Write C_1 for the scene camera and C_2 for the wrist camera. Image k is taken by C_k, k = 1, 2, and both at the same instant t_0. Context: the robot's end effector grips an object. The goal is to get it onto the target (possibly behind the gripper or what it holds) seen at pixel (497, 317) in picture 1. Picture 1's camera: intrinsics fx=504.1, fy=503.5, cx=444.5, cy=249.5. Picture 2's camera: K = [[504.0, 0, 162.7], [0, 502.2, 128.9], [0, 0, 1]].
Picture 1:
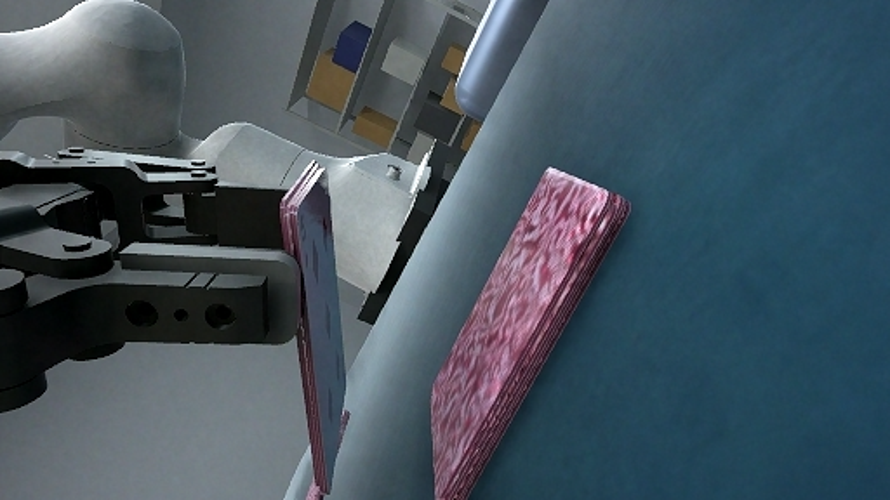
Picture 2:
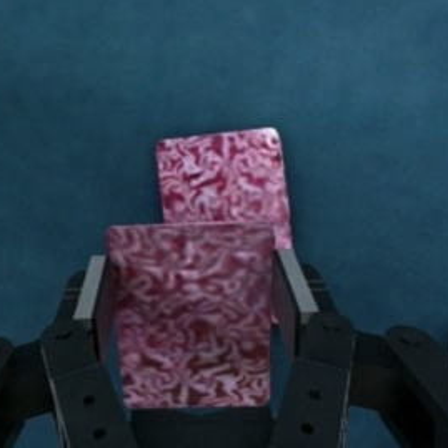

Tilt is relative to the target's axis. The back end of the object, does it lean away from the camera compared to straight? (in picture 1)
Yes

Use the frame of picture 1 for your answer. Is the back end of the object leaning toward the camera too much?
No

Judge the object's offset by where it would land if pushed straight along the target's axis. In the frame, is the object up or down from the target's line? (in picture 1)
It's down from the line in the frame.

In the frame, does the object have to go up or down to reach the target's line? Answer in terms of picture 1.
It has to go up in the frame.

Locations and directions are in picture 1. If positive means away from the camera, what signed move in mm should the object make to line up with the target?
-24.4 mm

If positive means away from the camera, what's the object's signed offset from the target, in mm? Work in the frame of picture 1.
+24.4 mm

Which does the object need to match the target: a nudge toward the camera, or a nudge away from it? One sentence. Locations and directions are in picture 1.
It needs a nudge toward the camera.

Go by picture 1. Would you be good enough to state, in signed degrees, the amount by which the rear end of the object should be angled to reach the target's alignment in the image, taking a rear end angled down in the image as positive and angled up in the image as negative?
-26°

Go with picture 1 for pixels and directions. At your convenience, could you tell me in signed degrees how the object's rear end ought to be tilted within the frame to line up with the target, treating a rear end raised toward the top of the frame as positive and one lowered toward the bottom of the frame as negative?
+26°

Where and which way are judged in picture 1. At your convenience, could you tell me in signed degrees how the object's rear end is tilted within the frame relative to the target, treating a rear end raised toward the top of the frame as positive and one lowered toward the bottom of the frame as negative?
-26°
